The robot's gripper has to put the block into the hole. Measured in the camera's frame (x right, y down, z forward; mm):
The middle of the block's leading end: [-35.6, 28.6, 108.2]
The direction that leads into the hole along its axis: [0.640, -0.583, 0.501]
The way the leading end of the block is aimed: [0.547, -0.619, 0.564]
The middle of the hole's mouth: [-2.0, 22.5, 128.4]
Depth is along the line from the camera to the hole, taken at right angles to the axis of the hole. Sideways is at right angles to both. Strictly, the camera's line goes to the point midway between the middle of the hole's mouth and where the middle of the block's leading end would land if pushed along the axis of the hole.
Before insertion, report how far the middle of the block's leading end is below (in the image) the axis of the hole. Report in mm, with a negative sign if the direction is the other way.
-18.0
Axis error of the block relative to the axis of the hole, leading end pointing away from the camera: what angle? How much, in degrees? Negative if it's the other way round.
4
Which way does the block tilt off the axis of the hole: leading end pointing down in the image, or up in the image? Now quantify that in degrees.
up, 5 degrees
